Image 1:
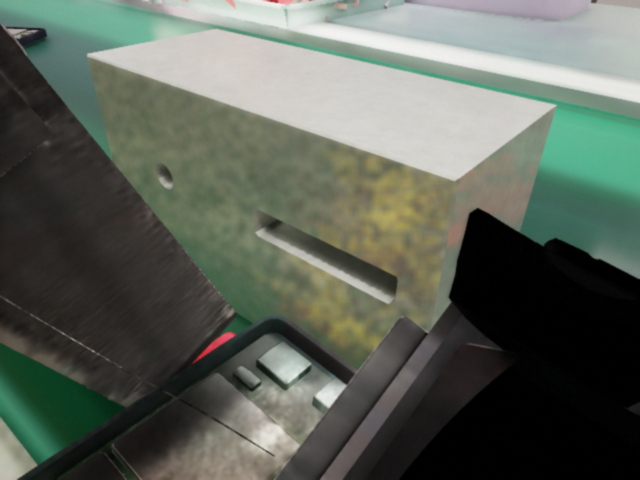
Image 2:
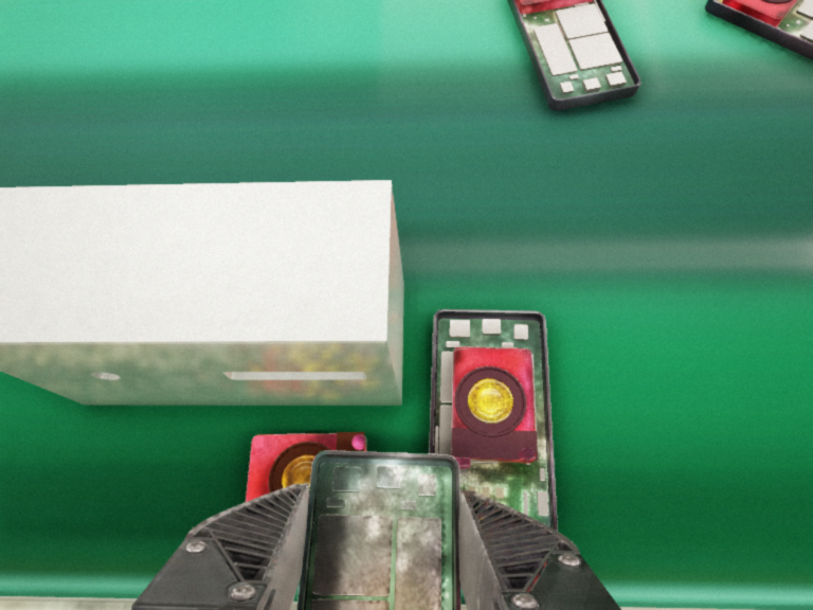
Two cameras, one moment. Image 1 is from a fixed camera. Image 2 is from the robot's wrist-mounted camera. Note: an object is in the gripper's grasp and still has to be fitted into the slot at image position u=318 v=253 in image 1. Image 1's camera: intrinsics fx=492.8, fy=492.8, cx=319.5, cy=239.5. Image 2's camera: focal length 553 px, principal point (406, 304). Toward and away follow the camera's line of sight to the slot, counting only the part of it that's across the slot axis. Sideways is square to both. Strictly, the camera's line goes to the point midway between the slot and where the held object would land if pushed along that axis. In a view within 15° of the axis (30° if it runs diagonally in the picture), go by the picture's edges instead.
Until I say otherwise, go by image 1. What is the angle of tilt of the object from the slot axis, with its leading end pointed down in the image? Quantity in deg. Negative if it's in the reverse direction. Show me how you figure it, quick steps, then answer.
Leading end at (357, 383)
20 mm back along its center line: (292, 445)
If it were straight, that would be at (293, 449)
The difference has a component of 3.9 px up in the image
At about 5.56 px/mm, that's 3.9 / 5.56 = 0.7 mm
Its back end leans asin(0.7 / 20) = 2° that way, so its leading end points down in the image
So: 2

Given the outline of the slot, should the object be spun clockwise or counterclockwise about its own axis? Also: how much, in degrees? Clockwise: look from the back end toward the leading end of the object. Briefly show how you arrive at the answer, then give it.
Across its leading end, its midline runs from (277, 323) to (454, 457)
Matched to the slot, that would run from (277, 331) to (458, 449)
So it's rolled about 6° clockwise
So: counterclockwise, 6°

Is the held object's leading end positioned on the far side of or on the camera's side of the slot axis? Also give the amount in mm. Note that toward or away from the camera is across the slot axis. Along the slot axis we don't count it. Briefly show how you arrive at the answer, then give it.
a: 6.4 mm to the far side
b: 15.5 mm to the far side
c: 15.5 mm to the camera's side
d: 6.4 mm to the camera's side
Image 1: leading end at (357, 383), slot at (318, 253)
Image 2: leading end at (386, 454), slot at (295, 375)
Let g be the gap along the axis, d the offset away from image 1's camera, and s the offset downward in image 1
s ≈ 29.8 mm
In image 1 it looks 8.8 mm out along the axis: 0.78 g + 0.62 d - 0.09 s = 8.8
In image 2 it looks 24.6 mm out along the axis: 0.96 g + 0.26 d + 0.09 s = 24.6
Solving: g = 27.0 mm, d = -15.5 mm
So: c

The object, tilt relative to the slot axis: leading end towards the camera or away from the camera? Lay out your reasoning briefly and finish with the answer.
If it were straight, the object would be seen about 57° from end-on
It's seen about 55° from end-on
Its back end leans 57 - 55 = 2° towards the camera, so its leading end points away from the camera
So: away

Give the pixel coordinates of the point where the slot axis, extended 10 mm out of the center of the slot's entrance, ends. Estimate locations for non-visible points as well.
(293, 270)

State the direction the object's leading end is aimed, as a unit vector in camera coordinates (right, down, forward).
[0.64, -0.38, 0.67]

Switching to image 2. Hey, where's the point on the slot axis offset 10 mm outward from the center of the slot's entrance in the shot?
(293, 403)

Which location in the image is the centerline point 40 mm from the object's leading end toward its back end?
(381, 583)

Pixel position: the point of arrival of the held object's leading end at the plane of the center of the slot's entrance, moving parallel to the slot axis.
(388, 378)

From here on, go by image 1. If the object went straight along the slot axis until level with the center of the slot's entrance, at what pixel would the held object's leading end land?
(422, 316)
